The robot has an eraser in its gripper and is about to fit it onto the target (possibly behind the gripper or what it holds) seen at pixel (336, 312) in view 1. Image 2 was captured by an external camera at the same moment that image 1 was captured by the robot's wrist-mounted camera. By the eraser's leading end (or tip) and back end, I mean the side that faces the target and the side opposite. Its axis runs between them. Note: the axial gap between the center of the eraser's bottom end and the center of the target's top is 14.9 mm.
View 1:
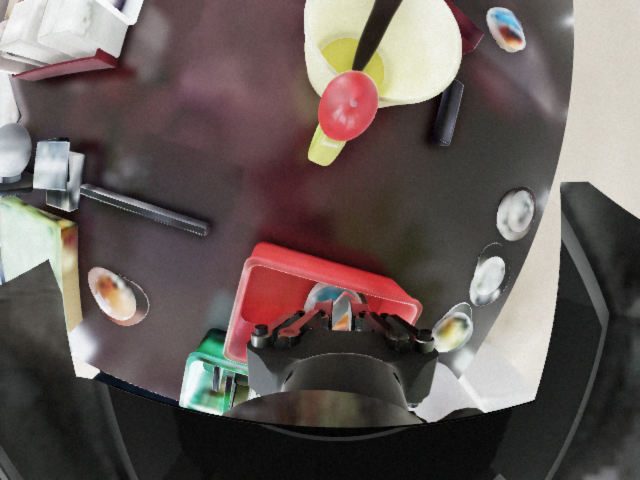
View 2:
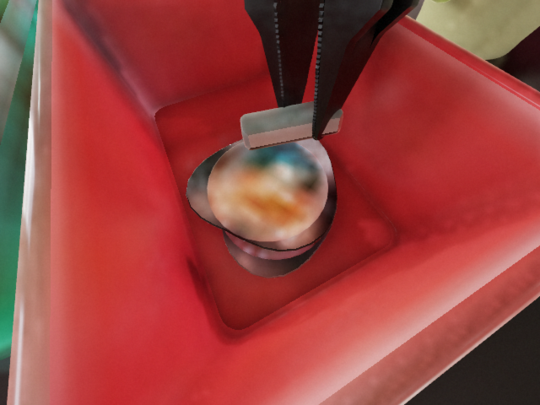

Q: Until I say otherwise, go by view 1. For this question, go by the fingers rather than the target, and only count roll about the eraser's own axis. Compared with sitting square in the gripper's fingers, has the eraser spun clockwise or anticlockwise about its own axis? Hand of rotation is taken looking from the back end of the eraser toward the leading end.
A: clockwise
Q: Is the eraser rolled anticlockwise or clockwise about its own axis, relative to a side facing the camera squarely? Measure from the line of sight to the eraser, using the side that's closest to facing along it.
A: clockwise
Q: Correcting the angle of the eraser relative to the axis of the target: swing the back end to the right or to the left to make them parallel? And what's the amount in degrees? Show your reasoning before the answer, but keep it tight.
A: Leading end at (337, 308)
10 mm back along its center line: (337, 313)
If it were straight, that would be at (340, 314)
The difference has a component of 2.1 px to the left
At about 1.19 px/mm, that's 2.1 / 1.19 = 1.8 mm
Its back end leans asin(1.8 / 10) = 10° that way, so its leading end points to the right
So: right, 10°
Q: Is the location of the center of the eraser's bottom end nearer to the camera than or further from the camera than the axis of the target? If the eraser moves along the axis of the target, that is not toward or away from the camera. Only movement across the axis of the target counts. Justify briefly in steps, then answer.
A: View 1: leading end at (337, 308), target at (336, 312)
View 2: leading end at (290, 135), target at (269, 180)
Let g be the gap along the axis, d the offset away from view 1's camera, and s the offset to the right in view 1
s ≈ 2.5 mm
In view 1 it looks -3.3 mm out along the axis: 0.56 g + 0.83 d - 0.01 s = -3.3
In view 2 it looks 17.5 mm out along the axis: 0.52 g - 0.76 d - 0.38 s = 17.5
Solving: g = 15.0 mm, d = -14.0 mm
So: nearer
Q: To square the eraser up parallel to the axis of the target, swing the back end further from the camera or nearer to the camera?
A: further
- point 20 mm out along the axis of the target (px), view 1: (340, 324)
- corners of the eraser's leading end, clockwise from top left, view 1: (344, 289), (356, 297), (331, 326), (320, 318)
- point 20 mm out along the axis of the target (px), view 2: (268, 149)
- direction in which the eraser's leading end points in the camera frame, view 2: [0.11, 0.60, 0.79]
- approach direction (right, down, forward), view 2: [0.01, 0.42, 0.91]
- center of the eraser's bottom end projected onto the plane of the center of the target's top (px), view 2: (287, 159)
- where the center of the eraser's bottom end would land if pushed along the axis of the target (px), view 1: (334, 300)
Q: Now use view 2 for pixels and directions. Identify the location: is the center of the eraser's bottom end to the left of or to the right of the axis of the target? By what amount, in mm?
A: right, 7.5 mm
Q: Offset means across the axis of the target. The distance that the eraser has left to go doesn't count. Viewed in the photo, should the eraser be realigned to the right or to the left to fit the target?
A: Left
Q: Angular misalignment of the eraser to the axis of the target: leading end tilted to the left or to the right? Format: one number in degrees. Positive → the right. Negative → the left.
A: +6
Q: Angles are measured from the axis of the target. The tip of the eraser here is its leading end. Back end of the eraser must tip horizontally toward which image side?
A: Right
